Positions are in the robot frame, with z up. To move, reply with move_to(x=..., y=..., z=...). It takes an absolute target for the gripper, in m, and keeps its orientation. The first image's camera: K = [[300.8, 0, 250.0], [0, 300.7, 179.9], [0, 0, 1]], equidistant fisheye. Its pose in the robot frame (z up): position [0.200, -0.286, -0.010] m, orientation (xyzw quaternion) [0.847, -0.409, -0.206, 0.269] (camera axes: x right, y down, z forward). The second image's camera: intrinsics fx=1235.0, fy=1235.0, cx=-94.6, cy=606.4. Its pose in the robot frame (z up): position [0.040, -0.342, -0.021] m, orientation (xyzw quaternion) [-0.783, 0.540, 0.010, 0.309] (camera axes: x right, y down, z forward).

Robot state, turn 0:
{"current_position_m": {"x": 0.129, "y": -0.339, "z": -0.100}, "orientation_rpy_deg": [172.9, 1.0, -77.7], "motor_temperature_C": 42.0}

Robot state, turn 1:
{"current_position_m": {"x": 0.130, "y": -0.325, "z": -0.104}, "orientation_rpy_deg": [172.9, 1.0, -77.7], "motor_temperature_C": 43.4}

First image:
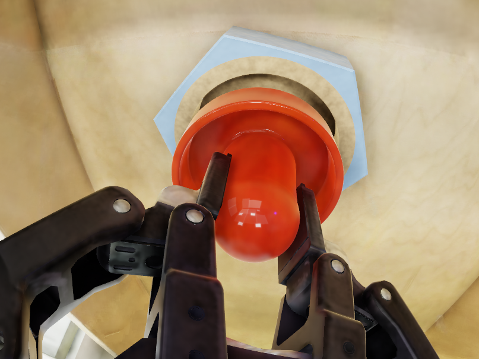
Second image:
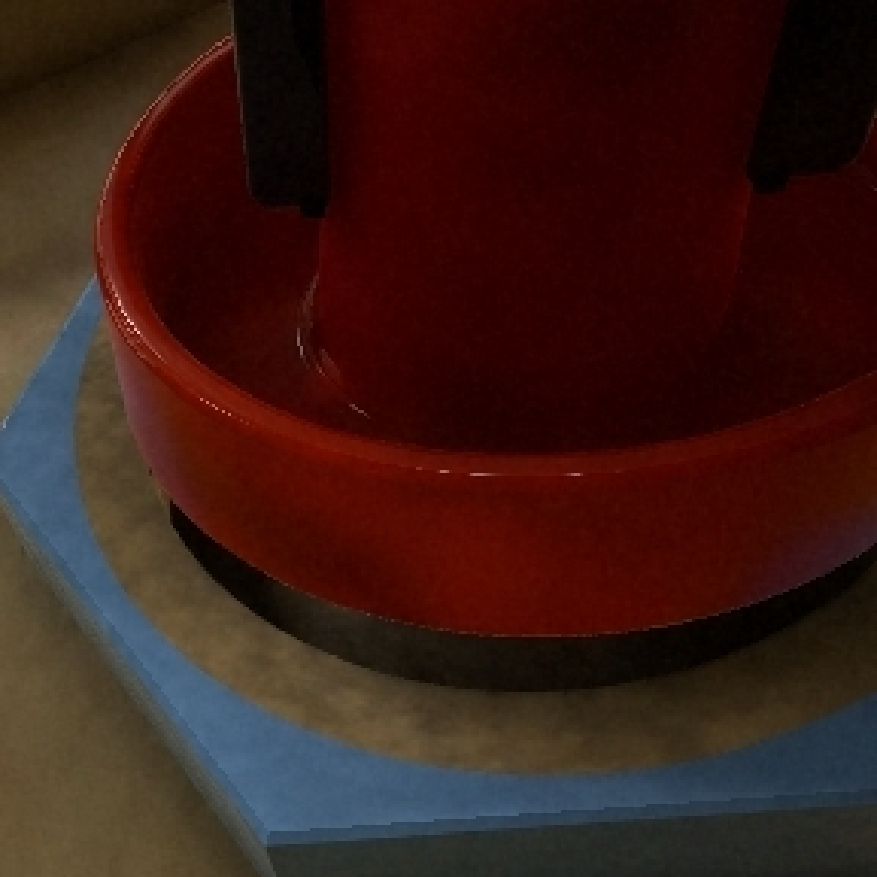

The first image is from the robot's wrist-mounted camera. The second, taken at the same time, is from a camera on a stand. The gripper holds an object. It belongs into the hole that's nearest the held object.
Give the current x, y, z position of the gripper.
{"x": 0.130, "y": -0.325, "z": -0.104}

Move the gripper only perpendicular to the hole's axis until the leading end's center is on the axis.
move_to(x=0.133, y=-0.324, z=-0.104)

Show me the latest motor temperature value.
43.4 C

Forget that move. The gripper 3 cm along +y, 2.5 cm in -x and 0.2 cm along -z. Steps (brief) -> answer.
Now at {"x": 0.130, "y": -0.325, "z": -0.104}
Move by {"x": -0.025, "y": 0.030, "z": -0.002}
x: 0.130 - 0.025 = 0.105
y: -0.325 + 0.030 = -0.295
z: -0.104 - 0.002 = -0.106
Answer: move_to(x=0.105, y=-0.295, z=-0.106)
